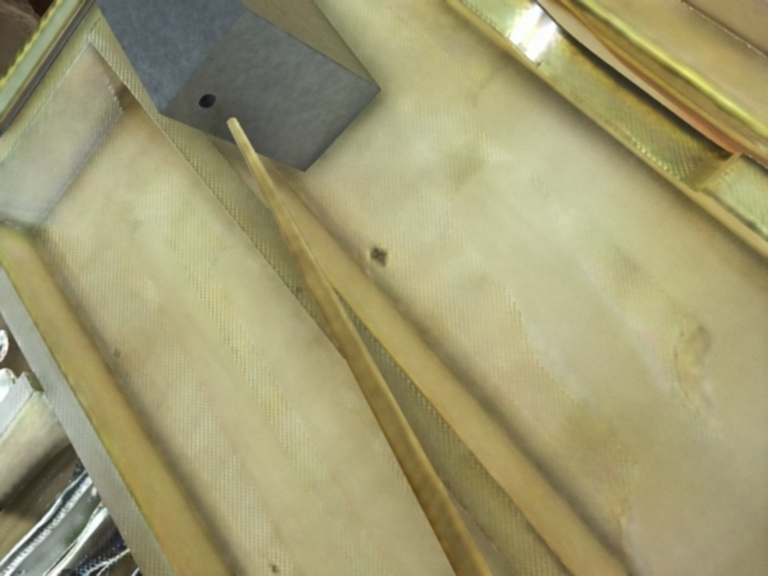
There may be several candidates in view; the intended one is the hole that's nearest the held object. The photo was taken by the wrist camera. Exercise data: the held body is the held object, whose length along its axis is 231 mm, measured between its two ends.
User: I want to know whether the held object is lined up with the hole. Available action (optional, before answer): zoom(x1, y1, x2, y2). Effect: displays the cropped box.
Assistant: zoom(160, 60, 280, 180)
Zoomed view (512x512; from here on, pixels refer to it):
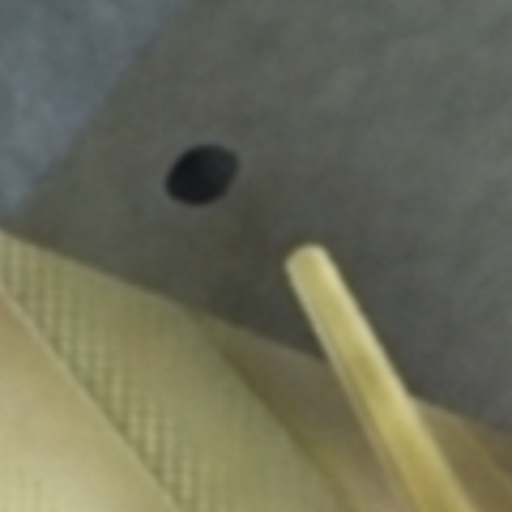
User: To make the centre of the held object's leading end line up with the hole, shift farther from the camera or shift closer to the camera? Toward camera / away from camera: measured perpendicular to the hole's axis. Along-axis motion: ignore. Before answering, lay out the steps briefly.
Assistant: Leading end at (306, 261), hole at (202, 175)
Gap along the axis ≈ 10.1 mm
Pushed straight in, it lands at (247, 167)
Its miss has a component of 16.8 px farther from the camera
Scale that way ≈ 10.2 px/mm
Offset = 16.8 / 10.2 = 1.6 mm
Final answer: closer
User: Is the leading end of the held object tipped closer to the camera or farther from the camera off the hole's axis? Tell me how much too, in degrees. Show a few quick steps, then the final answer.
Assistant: If it were straight, the held object would be seen about 48° from end-on
It's seen about 49° from end-on
Its back end leans 49 - 48 = 1° farther from the camera, so its leading end points closer to the camera
Final answer: closer, 1°
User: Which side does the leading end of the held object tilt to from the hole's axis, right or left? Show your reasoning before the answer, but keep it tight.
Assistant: Leading end at (306, 261)
10 mm back along its center line: (360, 362)
If it were straight, that would be at (366, 357)
The difference has a component of 8.0 px left
At about 14.73 px/mm, that's 8.0 / 14.73 = 0.5 mm
Its back end leans asin(0.5 / 10) = 3° that way, so its leading end points right
Final answer: right
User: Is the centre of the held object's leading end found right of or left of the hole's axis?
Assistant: right
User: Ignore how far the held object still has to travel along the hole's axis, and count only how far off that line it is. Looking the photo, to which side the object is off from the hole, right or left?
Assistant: Right
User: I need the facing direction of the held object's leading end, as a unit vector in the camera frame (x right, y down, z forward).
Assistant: [-0.45, -0.77, 0.45]
